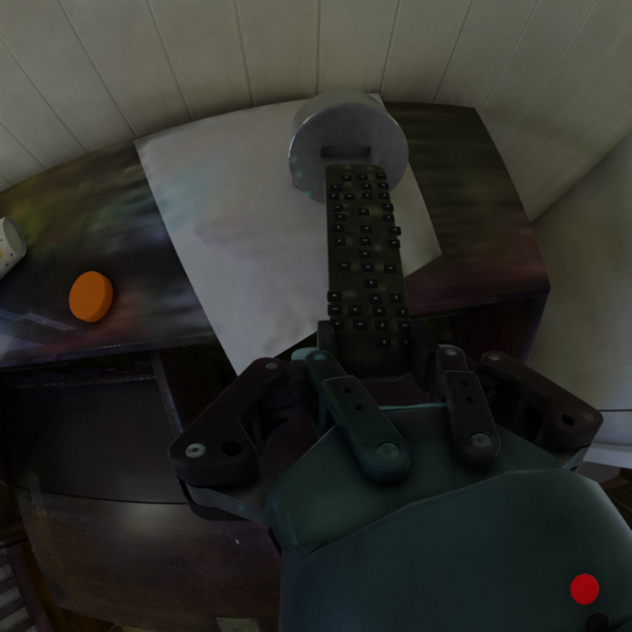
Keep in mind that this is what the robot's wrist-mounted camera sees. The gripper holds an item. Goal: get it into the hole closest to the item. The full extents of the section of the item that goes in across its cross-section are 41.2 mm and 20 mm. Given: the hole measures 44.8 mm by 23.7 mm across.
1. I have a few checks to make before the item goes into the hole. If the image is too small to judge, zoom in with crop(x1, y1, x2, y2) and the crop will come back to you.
crop(260, 90, 520, 350)
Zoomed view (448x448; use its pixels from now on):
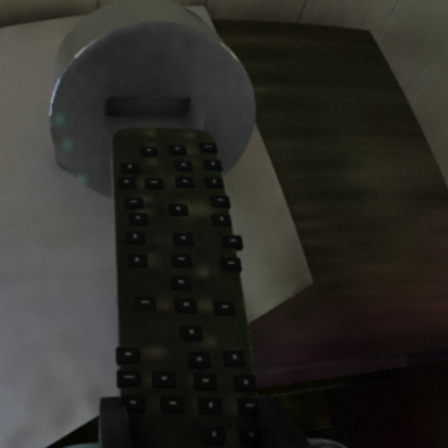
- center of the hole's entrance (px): (154, 120)
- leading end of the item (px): (161, 142)
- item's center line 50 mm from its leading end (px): (171, 237)
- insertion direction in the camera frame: [-0.06, -0.79, 0.61]
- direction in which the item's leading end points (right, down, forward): [-0.01, -0.92, 0.38]
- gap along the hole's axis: 22 mm
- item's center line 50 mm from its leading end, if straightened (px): (182, 209)
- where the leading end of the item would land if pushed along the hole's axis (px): (153, 120)
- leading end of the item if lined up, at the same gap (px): (162, 142)
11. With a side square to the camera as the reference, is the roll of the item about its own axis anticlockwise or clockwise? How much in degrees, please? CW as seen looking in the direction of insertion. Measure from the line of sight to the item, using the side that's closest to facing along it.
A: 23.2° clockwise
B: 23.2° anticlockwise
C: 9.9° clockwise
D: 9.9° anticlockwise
C
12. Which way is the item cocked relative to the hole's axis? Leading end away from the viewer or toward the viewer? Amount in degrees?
toward, 13.7°
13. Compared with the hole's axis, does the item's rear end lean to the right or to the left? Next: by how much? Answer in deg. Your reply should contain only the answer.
left, 7.6°
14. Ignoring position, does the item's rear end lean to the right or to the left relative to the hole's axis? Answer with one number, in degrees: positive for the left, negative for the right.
7.6
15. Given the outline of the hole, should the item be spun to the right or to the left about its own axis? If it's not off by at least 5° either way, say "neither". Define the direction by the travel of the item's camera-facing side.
neither
